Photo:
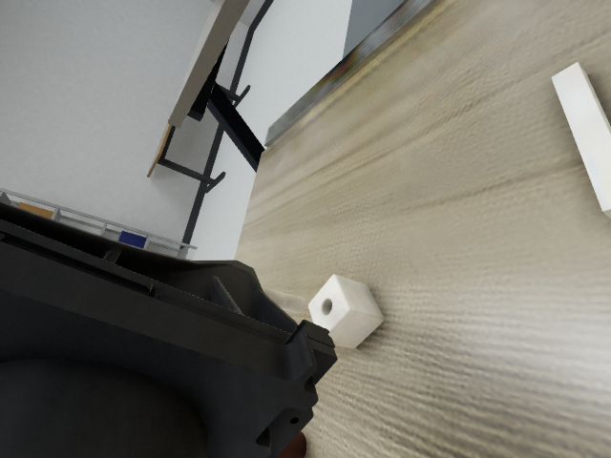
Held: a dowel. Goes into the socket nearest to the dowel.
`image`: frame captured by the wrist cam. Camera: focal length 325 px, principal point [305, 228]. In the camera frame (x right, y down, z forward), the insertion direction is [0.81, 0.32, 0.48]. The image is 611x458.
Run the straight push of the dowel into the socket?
Not yet. Tilt the dowel's tail end 11° away from the camera, pivoting on its leading end. Shift the dowel 3 mm up in the image and 3 mm toward the camera. Then guide it straight in.
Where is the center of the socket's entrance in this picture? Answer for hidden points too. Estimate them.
[326, 306]
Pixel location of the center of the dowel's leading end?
[301, 305]
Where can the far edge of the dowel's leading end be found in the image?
[296, 304]
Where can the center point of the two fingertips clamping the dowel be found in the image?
[237, 273]
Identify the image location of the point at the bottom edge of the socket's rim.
[324, 315]
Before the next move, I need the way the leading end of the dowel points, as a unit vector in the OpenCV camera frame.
[0.70, 0.32, 0.64]
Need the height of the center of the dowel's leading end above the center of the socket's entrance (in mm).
16
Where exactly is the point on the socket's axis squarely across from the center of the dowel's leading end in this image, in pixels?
[304, 301]
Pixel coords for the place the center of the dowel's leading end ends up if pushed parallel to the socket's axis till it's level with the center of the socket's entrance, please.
[322, 310]
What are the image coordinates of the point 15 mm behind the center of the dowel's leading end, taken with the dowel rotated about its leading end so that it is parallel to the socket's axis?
[279, 299]
